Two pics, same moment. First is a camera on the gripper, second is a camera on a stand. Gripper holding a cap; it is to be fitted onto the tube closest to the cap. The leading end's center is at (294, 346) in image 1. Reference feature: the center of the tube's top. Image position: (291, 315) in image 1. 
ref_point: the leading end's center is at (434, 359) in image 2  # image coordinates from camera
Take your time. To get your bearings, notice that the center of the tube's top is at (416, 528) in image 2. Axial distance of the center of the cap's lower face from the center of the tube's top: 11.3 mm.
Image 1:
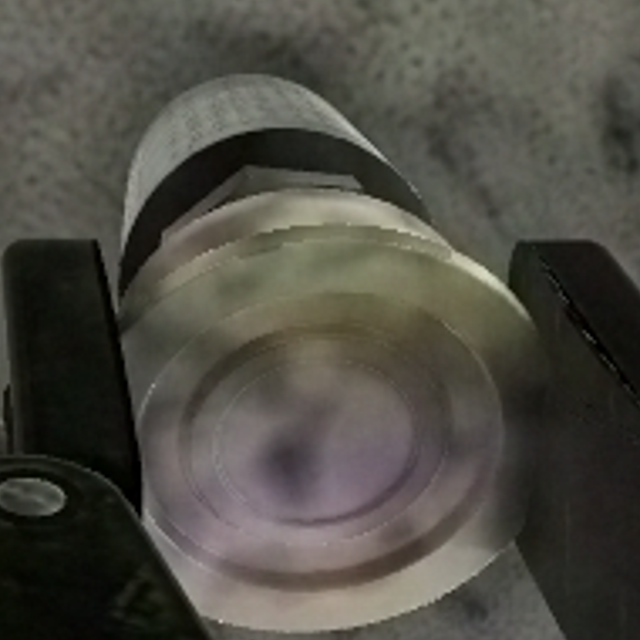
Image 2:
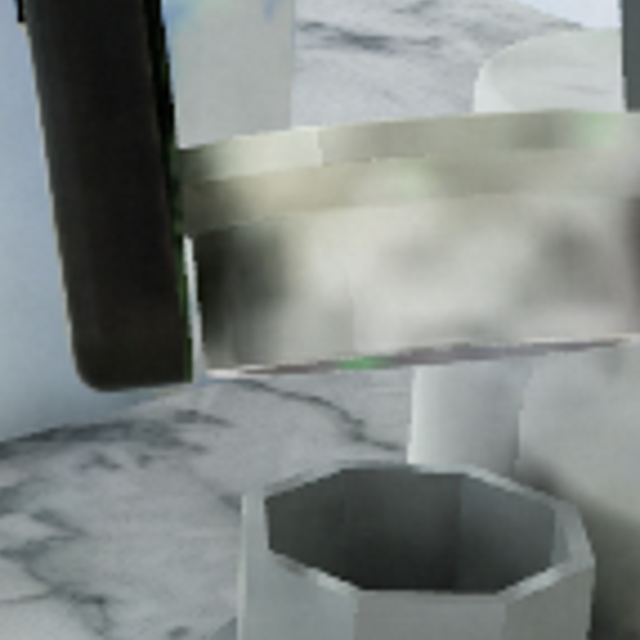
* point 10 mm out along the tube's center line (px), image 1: (299, 338)
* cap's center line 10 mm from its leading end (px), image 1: (312, 424)
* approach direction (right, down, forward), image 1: [0.09, -0.11, 0.99]
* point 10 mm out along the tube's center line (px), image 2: (427, 381)
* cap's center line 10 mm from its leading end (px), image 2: (420, 197)
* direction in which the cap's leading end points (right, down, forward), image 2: [0.08, 0.99, 0.09]
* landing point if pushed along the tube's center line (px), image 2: (421, 525)
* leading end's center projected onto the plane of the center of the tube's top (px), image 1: (286, 321)
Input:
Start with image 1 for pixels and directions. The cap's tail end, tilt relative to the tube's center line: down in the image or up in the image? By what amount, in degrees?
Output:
24° down
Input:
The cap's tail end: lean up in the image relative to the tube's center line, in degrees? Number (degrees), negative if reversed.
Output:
-24
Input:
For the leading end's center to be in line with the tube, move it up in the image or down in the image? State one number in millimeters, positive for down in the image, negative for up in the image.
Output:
0
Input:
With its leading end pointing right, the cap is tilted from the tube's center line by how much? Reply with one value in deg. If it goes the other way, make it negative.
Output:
-4
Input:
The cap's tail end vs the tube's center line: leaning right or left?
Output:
right
